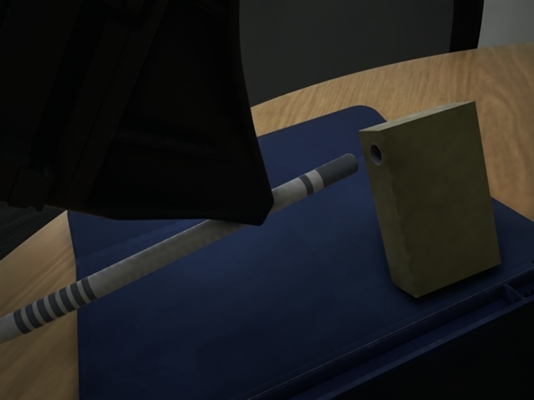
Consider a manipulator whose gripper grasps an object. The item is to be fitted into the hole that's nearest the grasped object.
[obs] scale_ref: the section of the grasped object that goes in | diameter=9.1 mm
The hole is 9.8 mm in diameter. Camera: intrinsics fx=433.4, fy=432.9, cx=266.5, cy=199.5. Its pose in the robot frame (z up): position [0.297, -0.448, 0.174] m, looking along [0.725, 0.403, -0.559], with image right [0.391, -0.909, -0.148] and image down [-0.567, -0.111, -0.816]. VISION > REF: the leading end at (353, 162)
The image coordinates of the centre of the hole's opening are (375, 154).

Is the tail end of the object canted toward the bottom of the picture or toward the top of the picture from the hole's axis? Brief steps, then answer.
Leading end at (353, 162)
50 mm back along its center line: (251, 211)
If it were straight, that would be at (244, 197)
The difference has a component of 14.9 px toward the bottom of the picture
At about 2.45 px/mm, that's 14.9 / 2.45 = 6.1 mm
Its tail end leans asin(6.1 / 50) = 7° that way, so its leading end points toward the top of the picture
Answer: Down

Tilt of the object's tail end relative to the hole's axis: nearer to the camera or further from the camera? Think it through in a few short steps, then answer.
If it were straight, the object would be seen about 66° from end-on
It's seen about 64° from end-on
Its tail end leans 66 - 64 = 2° nearer to the camera, so its leading end points further from the camera
Answer: Nearer

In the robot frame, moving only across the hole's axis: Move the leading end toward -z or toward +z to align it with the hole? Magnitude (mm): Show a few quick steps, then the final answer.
Move toward the bottom of the picture ≈ -0.2 mm, along [-0.40, -0.38, -0.83]
Move further from the camera ≈ 6.8 mm, along [0.61, 0.57, -0.55]
z: -0.2 × -0.83 + 6.8 × -0.55 = -3.6 mm
Answer: -z, 3.6 mm

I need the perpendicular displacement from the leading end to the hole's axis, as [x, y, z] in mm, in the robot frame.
[4.3, 4.0, -3.6]

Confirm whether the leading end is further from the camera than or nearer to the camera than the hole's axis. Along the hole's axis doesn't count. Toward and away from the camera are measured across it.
Nearer

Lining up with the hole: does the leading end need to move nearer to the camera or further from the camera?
Further

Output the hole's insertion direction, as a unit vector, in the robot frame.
[0.68, -0.73, 0.00]

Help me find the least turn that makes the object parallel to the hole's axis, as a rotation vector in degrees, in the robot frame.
[3, 3, -6]
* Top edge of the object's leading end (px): (348, 152)
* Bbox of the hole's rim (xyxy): [370, 144, 381, 164]
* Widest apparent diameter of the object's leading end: 21 px
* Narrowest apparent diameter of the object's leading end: 10 px
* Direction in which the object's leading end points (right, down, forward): [0.88, -0.42, 0.24]
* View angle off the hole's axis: 63°
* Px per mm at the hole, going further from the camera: 1.0
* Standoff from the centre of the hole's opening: 14.7 mm
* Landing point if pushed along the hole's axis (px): (382, 152)
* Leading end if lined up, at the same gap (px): (347, 163)
